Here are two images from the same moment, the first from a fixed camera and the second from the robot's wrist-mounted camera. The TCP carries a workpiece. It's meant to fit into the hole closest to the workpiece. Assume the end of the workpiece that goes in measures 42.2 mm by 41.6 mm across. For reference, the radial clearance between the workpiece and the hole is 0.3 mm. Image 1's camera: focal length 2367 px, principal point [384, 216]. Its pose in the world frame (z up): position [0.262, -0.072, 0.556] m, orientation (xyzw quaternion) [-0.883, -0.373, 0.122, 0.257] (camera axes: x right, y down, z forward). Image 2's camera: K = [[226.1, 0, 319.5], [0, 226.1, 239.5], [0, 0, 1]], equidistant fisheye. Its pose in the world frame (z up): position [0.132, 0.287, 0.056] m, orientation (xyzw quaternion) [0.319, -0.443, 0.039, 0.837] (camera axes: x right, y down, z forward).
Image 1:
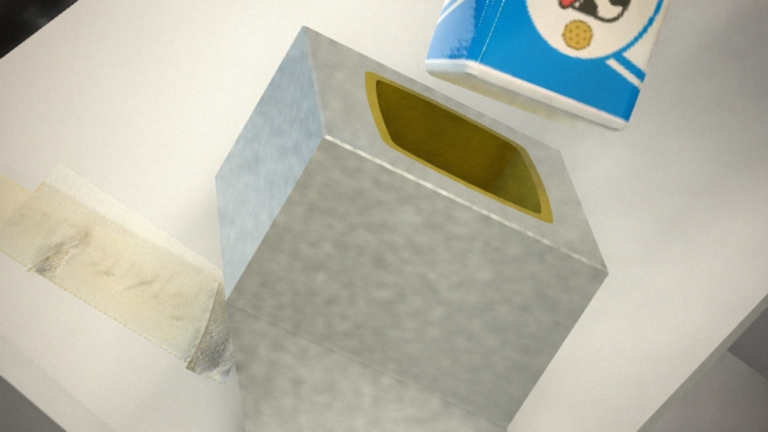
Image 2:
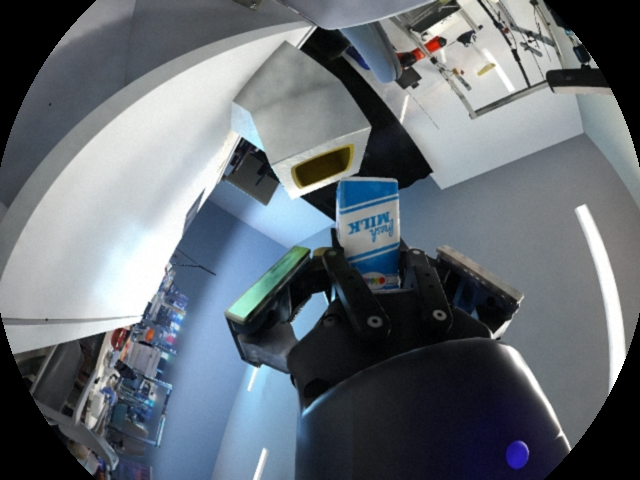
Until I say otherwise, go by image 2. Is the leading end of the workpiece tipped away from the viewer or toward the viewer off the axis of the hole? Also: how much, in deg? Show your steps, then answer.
If it were straight, the workpiece would be seen about 75° from end-on
It's seen about 75° from end-on
Its rear end leans 75 - 75 = 0°
Answer: 0°

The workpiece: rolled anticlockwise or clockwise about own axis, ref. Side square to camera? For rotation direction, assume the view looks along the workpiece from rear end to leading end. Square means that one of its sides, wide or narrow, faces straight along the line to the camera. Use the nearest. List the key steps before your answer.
Across its leading end, its midline runs from [338, 183] to [389, 185]
Square to the camera, that would run from [338, 185] to [390, 183]
So it's rolled about 11° clockwise
Answer: Clockwise

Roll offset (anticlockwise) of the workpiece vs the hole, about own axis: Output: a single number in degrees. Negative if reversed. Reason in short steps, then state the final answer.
Across its leading end, its midline runs from [338, 183] to [389, 185]
Matched to the hole, that would run from [338, 183] to [389, 184]
So it's rolled about 1° clockwise
Answer: -1

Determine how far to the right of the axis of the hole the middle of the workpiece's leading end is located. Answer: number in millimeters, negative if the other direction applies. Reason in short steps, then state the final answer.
Leading end at [364, 184], hole at [323, 168]
Gap along the axis ≈ 22.8 mm
Pushed straight in, it lands at [350, 158]
Its miss has a component of 29.0 px to the right
Scale that way ≈ 1.34 px/mm
Offset = 29.0 / 1.34 = 21.6 mm
Answer: 21.6

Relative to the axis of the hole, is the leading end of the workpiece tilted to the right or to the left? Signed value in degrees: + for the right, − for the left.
24

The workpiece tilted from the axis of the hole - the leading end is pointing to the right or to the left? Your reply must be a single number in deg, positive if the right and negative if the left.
24
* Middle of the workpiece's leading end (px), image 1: [520, 102]
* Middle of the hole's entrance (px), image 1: [457, 145]
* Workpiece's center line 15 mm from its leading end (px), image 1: [542, 40]
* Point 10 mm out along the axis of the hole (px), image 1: [479, 111]
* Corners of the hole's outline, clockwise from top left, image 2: [292, 167], [352, 144], [347, 169], [300, 188]
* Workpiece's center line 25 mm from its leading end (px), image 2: [365, 218]
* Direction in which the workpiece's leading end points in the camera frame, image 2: [0.00, -1.00, 0.01]
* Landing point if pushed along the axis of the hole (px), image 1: [468, 185]
